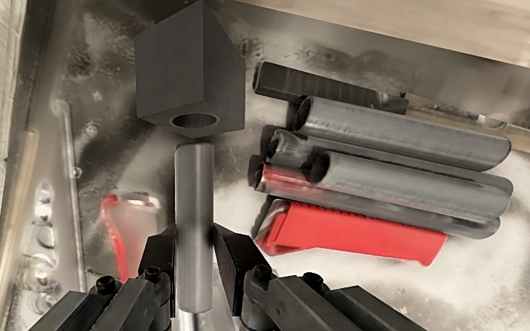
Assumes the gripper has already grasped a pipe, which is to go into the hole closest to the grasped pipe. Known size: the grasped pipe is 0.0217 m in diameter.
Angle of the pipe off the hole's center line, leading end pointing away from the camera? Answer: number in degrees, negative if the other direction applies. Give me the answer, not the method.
+1

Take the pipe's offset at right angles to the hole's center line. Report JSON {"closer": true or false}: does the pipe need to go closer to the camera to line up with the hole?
{"closer": false}

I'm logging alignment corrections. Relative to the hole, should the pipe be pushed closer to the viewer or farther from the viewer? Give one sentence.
It should be pushed farther from the viewer.

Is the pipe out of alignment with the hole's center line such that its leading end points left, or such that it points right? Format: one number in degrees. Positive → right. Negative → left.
0

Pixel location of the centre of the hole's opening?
x=194, y=121

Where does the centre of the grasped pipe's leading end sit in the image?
x=194, y=147

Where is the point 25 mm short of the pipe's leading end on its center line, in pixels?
x=194, y=192

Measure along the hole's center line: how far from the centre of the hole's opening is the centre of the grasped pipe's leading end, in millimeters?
15.7 mm

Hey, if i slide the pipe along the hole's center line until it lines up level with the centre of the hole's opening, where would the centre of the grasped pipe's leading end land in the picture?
x=193, y=117

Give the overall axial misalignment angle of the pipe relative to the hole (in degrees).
2

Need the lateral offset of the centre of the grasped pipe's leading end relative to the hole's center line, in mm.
6.3
